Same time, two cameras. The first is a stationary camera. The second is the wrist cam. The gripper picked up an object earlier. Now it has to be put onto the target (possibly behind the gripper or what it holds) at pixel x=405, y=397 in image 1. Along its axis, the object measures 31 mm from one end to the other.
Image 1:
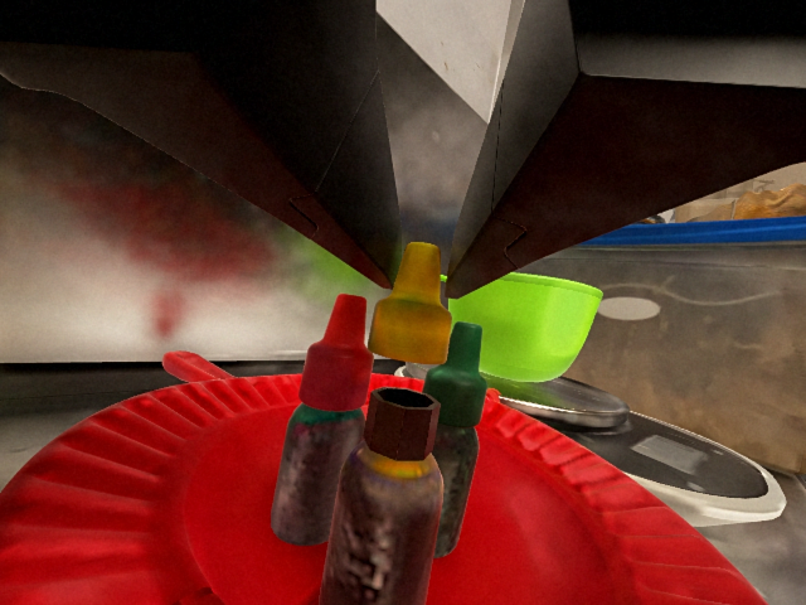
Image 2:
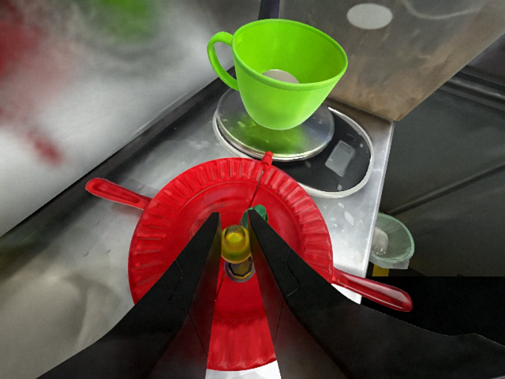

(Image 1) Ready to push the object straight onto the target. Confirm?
No. Tilt the object's tail end 2° nearer to the camera, pivoting on its bottom. Shift the object 2 mm to the right and 10 mm nearer to the camera. Then guide it straight on.
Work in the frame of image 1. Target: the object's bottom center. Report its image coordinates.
[405, 356]
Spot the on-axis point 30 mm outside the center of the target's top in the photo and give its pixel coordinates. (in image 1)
[427, 272]
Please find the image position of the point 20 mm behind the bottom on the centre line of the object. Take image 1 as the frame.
[417, 283]
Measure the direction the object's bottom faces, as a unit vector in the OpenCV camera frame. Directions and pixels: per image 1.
[-0.16, 0.99, -0.04]
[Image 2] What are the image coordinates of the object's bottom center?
[236, 246]
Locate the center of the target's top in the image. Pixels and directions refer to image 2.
[240, 263]
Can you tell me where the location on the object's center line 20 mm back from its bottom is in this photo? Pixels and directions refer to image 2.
[235, 239]
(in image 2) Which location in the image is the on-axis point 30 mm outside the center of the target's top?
[242, 258]
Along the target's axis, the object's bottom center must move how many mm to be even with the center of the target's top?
8 mm
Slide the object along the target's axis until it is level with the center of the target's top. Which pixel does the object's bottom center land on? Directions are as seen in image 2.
[236, 248]
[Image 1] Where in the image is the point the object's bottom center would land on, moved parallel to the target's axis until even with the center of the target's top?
[401, 385]
